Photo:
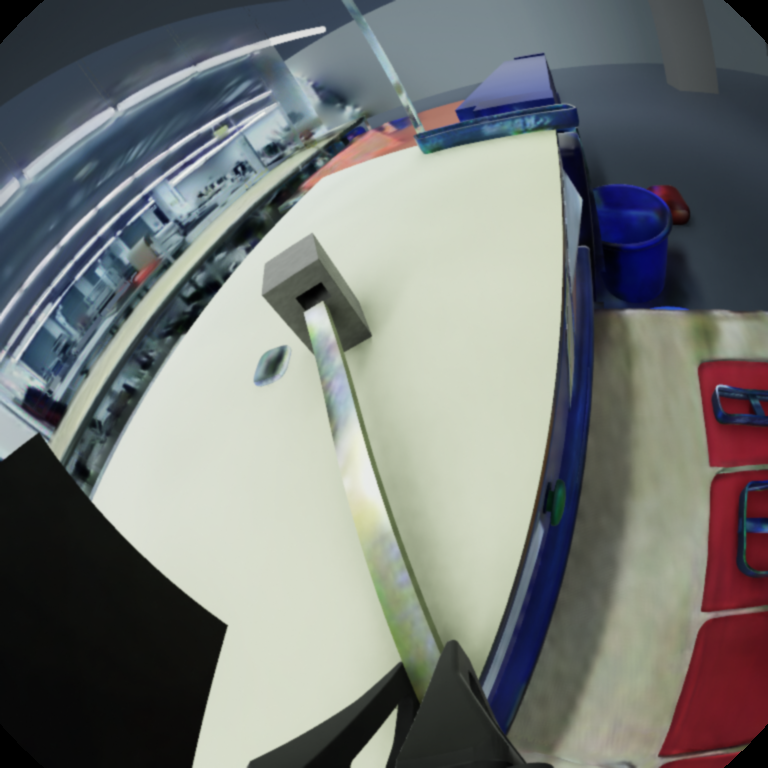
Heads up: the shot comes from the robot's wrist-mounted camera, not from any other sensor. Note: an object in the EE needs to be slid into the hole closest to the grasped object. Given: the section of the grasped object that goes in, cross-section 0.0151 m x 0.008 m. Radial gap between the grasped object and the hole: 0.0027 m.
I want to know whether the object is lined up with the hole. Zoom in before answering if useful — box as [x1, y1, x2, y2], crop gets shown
[260, 270, 360, 370]
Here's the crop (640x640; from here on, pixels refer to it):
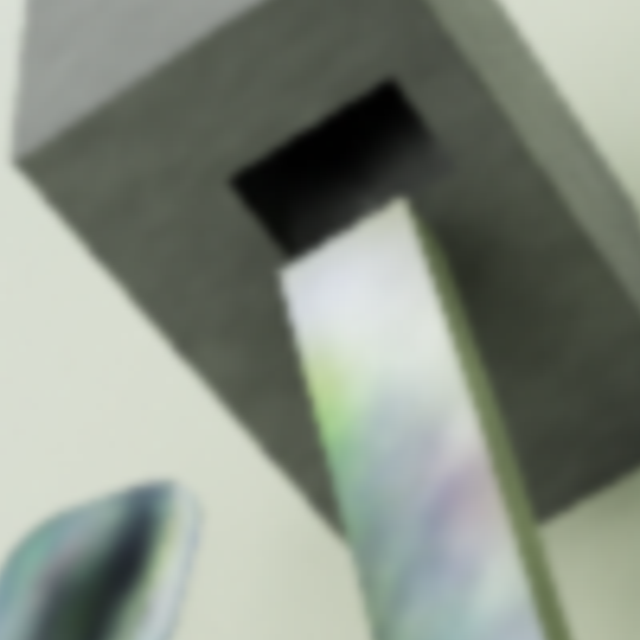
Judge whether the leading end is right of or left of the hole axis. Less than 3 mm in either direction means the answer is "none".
none
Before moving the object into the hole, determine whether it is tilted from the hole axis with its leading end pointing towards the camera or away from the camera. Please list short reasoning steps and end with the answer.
Leading end at [360, 258]
30 mm back along its center line: [416, 446]
If it were straight, that would be at [389, 422]
The difference has a component of 30.4 px away from the camera
At about 8.69 px/mm, that's 30.4 / 8.69 = 3.5 mm
Its rear end leans asin(3.5 / 30) = 7° that way, so its leading end points towards the camera
=> Towards
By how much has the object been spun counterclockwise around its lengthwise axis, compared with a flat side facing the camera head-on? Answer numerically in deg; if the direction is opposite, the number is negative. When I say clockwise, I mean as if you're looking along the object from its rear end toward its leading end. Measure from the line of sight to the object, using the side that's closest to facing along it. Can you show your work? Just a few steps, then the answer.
Across its leading end, its midline runs from [299, 294] to [422, 221]
Square to the camera, that would run from [291, 279] to [429, 237]
So it's rolled about 17° counterclockwise
=> 17
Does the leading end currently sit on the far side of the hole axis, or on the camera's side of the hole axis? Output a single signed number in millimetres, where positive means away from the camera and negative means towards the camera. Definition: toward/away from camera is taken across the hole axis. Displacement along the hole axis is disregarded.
6.2
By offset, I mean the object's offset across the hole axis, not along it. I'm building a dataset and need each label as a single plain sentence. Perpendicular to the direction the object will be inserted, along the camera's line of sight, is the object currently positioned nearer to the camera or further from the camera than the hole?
It is positioned further from the camera.
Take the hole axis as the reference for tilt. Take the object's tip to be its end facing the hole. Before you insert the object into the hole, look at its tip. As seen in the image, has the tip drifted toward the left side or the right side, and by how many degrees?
The left side, 4 degrees
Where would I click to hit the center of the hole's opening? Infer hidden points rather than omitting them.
[342, 174]
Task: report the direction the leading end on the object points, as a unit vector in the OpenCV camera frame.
[-0.31, -0.73, 0.60]
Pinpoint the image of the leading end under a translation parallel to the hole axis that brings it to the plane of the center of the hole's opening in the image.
[354, 223]
